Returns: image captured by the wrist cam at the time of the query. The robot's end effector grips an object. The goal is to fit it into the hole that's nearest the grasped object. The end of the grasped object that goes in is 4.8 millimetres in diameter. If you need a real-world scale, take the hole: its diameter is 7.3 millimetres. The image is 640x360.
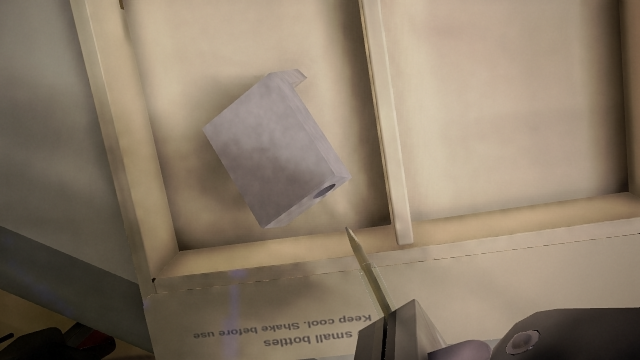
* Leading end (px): [348, 228]
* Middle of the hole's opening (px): [324, 191]
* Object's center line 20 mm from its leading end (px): [377, 290]
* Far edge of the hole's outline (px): [325, 193]
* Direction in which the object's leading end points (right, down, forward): [-0.33, -0.70, 0.64]
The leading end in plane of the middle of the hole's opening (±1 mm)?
No
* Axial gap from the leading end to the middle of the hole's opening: 12 mm
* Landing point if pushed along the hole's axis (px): [324, 191]
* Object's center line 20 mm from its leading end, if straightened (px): [389, 293]
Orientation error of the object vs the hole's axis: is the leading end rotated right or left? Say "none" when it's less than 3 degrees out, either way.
Right
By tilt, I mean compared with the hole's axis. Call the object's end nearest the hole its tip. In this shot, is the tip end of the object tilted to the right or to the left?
It's tilted to the right.
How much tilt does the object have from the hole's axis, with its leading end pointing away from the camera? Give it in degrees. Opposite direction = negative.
+26.9
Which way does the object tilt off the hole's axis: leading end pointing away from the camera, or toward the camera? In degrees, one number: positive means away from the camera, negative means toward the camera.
+26.9
